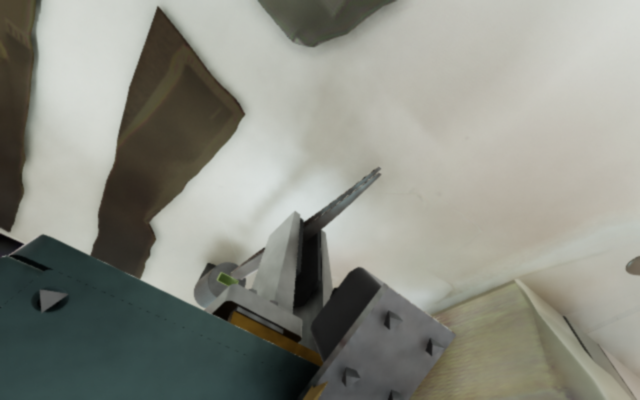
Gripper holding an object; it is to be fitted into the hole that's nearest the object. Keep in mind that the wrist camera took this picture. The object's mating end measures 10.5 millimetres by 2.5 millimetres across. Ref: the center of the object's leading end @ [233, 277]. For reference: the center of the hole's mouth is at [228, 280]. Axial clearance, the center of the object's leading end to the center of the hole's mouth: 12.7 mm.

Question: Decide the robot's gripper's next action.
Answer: Tilt the object's rear end 5° left and 7° down in the image, pivoting on its leading end. Then guide it straight in.
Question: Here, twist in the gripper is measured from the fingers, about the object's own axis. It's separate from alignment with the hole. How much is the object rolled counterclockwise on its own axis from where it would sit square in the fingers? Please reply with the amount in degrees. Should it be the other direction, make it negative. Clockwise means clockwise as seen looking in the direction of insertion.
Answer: 0
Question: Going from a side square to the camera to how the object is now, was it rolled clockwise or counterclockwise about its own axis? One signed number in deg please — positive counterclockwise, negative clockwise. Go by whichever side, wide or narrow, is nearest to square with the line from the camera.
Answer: 30
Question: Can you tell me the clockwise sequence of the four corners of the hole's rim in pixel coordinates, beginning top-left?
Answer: [221, 272], [237, 280], [234, 288], [217, 280]
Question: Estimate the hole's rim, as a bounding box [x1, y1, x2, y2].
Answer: [217, 272, 237, 288]
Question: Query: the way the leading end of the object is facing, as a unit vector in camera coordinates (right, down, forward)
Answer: [-0.65, 0.49, 0.59]
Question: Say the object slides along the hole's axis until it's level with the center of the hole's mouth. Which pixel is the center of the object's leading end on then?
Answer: [227, 281]
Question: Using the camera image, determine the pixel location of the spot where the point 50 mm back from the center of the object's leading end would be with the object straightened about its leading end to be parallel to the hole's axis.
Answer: [261, 260]
